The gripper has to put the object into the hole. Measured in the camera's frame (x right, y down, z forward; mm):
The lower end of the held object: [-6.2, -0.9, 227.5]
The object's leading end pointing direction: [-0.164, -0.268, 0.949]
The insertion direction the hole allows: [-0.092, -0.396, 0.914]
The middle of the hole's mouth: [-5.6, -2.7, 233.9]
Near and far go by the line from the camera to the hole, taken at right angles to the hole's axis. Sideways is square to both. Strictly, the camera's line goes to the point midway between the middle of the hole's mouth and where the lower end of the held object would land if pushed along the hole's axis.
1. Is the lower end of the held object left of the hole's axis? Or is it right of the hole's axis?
left
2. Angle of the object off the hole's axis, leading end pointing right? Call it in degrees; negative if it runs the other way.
-5.3
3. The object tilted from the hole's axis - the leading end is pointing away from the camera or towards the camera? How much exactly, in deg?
away, 6.9°
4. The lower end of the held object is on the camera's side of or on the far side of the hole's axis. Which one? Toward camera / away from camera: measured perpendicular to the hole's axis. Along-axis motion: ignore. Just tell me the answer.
camera's side
